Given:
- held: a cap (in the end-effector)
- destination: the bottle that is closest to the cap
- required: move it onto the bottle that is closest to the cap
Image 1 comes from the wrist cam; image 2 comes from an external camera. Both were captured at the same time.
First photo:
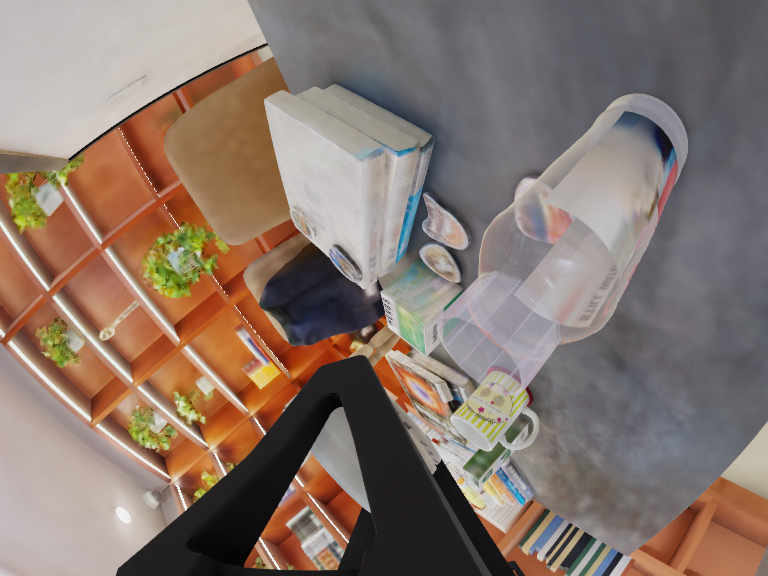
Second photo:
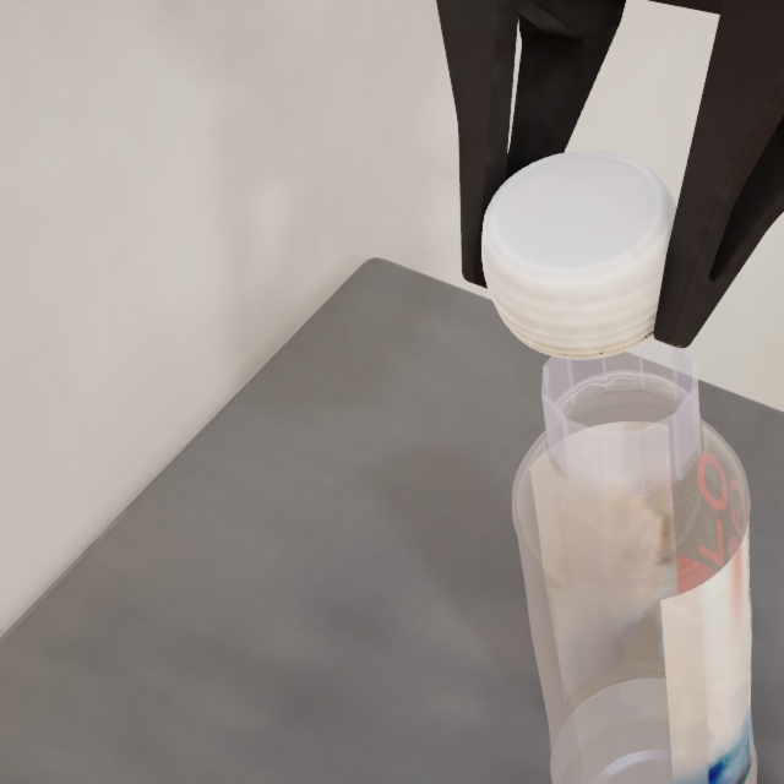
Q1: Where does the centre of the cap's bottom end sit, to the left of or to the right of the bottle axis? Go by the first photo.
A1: Left
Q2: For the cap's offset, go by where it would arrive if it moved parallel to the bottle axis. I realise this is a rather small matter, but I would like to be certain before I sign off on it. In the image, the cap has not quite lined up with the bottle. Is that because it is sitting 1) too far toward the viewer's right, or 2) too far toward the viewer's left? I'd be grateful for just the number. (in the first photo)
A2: 2
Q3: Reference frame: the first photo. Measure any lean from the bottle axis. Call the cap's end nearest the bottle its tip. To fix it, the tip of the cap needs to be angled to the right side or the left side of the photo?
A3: It needs to be angled to the left side.
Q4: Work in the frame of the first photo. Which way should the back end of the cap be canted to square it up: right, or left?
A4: It should be canted right.
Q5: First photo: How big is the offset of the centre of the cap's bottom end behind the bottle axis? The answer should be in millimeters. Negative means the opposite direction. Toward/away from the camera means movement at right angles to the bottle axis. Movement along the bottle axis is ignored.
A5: 2.3
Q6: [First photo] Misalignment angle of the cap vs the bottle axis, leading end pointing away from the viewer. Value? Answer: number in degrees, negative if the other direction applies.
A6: -1
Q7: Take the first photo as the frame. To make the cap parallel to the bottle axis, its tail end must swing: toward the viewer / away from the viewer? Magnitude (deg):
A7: Toward, 1°
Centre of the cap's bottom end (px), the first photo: (396, 415)
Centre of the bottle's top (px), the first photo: (478, 357)
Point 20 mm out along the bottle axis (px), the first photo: (437, 402)
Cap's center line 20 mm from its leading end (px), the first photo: (345, 460)
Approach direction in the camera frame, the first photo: [0.70, -0.61, 0.36]
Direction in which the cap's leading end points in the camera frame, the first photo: [0.74, -0.59, 0.32]
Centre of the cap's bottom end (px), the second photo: (589, 293)
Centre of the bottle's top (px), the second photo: (619, 377)
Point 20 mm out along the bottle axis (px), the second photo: (614, 314)
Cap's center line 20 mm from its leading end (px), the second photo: (579, 226)
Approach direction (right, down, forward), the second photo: [0.15, 0.68, 0.71]
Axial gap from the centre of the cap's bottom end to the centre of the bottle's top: 31.1 mm
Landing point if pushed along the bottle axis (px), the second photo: (599, 393)
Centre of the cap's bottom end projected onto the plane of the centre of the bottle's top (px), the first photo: (463, 346)
